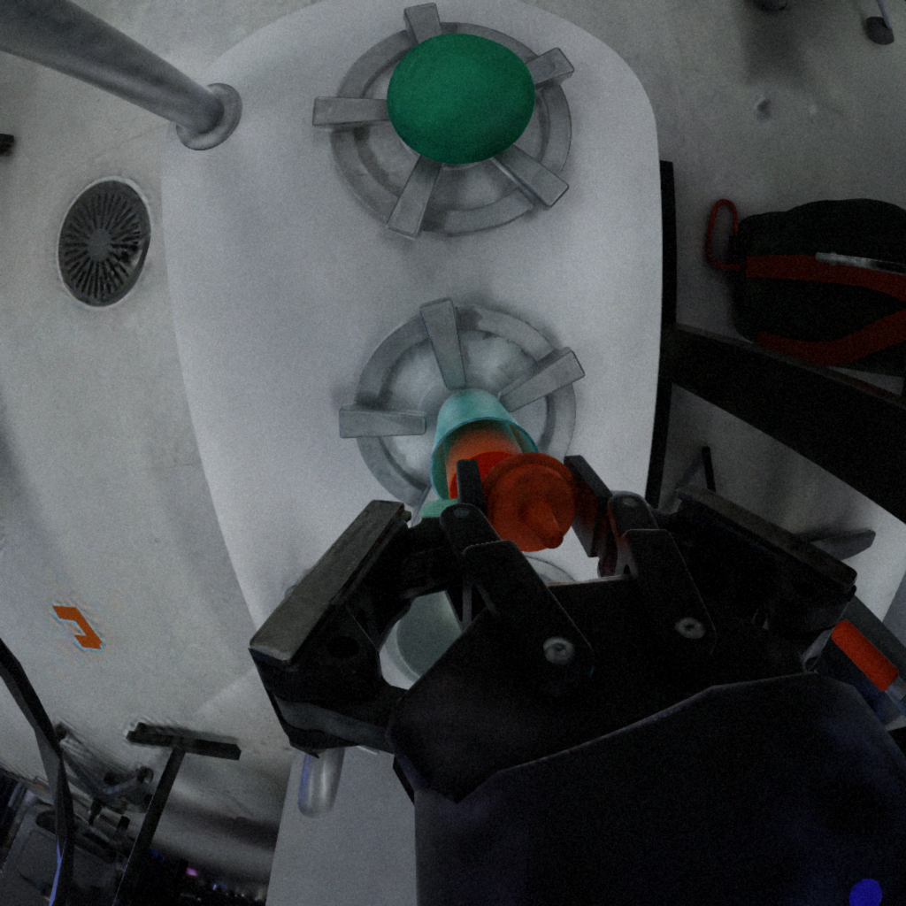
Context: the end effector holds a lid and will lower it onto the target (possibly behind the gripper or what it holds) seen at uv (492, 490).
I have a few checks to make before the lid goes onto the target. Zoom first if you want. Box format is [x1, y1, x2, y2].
[410, 340, 690, 620]
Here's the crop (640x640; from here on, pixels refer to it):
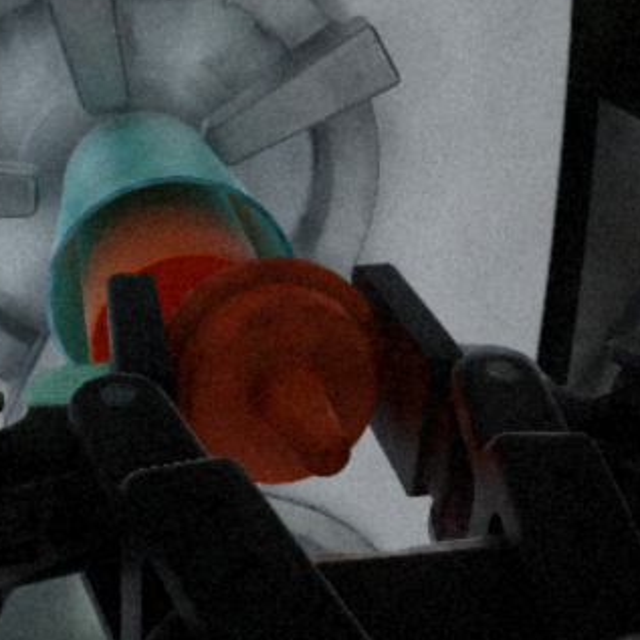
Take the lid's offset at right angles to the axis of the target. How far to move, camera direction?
6 mm away from the camera.
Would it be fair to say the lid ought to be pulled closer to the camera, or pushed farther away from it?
pushed
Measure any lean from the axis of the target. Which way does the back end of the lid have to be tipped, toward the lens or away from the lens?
Away from the lens
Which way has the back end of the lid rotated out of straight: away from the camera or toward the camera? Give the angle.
Toward the camera, 6°
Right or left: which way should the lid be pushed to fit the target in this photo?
It should be pushed to the left.
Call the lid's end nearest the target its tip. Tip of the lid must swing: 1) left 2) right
2
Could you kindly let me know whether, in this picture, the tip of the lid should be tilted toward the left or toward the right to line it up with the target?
The tip should be tilted toward the right.
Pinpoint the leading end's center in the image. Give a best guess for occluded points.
[267, 369]
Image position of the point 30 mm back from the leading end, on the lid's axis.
[328, 456]
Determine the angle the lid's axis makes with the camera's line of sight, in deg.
26°
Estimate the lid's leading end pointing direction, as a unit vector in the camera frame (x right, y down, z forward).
[-0.11, -0.26, 0.96]
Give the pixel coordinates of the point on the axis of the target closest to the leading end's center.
[210, 425]
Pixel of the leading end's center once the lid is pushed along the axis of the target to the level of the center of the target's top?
[237, 294]
